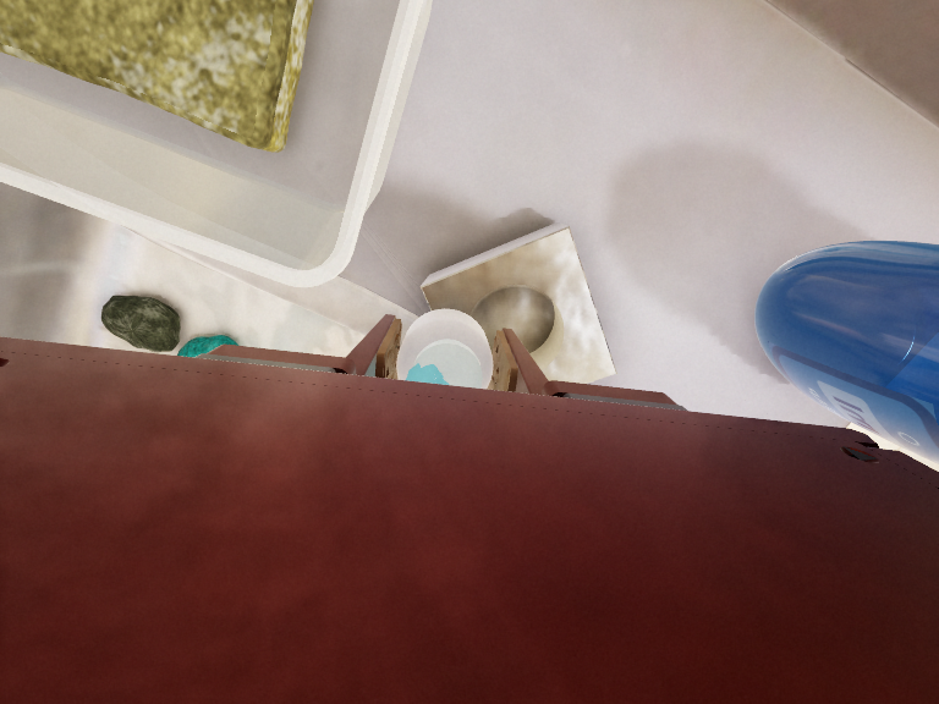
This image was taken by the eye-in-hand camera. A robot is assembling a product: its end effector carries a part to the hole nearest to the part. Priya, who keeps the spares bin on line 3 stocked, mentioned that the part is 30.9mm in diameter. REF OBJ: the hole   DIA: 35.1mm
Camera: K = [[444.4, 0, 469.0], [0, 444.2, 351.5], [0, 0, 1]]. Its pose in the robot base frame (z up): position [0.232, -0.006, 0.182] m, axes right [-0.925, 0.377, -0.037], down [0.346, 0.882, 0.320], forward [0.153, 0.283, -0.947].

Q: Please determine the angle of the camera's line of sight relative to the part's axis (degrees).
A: 14
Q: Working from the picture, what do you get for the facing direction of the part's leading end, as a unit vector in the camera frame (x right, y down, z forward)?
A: [-0.04, -0.24, 0.97]
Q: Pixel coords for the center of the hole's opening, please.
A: (514, 333)
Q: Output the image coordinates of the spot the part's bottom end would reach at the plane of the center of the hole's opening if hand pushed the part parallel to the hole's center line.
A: (446, 348)
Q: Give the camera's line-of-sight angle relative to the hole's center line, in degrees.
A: 17
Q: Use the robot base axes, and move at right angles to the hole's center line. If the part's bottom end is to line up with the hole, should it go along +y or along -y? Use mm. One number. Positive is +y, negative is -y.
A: 3.6
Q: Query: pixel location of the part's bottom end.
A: (445, 351)
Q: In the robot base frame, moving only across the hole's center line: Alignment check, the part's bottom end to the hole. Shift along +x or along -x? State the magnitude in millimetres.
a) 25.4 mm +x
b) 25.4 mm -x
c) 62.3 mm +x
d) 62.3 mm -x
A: b
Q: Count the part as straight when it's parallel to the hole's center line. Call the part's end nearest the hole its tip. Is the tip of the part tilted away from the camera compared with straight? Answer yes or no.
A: yes
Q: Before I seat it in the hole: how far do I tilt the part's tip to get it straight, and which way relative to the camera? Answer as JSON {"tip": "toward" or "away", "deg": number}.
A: {"tip": "toward", "deg": 5}
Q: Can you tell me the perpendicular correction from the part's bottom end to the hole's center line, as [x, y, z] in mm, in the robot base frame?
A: [-25.4, 3.6, 0.0]
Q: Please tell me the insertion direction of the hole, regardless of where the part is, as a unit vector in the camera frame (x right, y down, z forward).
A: [0.04, -0.32, 0.95]
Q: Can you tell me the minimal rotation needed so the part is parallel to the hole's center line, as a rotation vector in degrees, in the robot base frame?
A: [-3, 6, 0]
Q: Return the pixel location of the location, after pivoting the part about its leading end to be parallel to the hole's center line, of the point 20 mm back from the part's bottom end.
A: (440, 371)
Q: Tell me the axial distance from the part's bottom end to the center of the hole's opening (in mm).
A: 2.9
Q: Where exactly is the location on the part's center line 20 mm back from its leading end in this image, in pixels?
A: (445, 366)
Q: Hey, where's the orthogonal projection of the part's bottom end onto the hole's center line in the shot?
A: (515, 335)
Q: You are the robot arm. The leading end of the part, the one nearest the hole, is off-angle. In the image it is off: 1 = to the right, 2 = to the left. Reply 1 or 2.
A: 2
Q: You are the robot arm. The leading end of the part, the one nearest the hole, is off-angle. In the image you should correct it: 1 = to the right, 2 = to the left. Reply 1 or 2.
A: 1
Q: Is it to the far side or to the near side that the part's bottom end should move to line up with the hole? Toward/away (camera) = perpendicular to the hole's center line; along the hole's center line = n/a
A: near side
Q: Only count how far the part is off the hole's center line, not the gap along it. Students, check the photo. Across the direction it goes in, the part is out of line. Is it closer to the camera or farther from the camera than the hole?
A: Farther
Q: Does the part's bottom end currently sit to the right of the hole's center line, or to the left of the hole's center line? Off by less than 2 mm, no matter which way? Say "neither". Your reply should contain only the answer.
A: left
